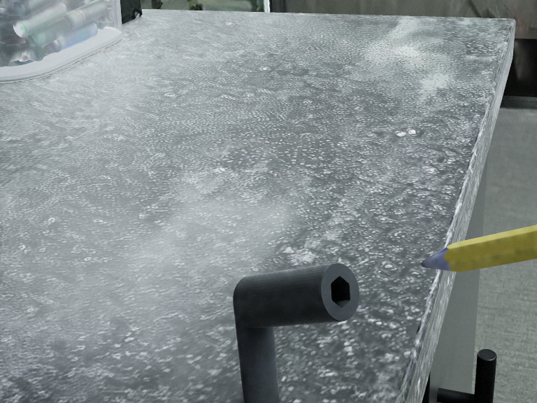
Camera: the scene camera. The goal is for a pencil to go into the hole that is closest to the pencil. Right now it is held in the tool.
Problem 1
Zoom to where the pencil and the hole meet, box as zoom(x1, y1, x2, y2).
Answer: zoom(247, 110, 537, 400)
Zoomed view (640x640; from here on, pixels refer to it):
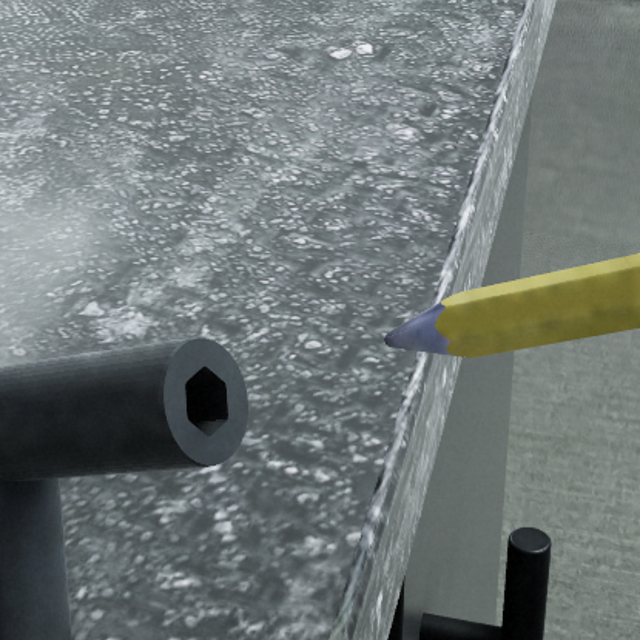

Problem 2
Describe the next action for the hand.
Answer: Swing the pencil's rear end 2.8 deg down in the image and 4.9 deg farther from the camera, pivoting on its leading end. Shift the pencil 4.7 mm down in the image and 4.4 mm closer to the camera. Then guide it straight in.
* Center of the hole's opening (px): (207, 401)
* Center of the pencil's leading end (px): (387, 340)
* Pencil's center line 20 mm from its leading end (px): (527, 312)
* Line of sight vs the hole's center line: 49.0 deg
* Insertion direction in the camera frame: [-0.69, 0.17, 0.71]
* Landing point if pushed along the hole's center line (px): (224, 361)
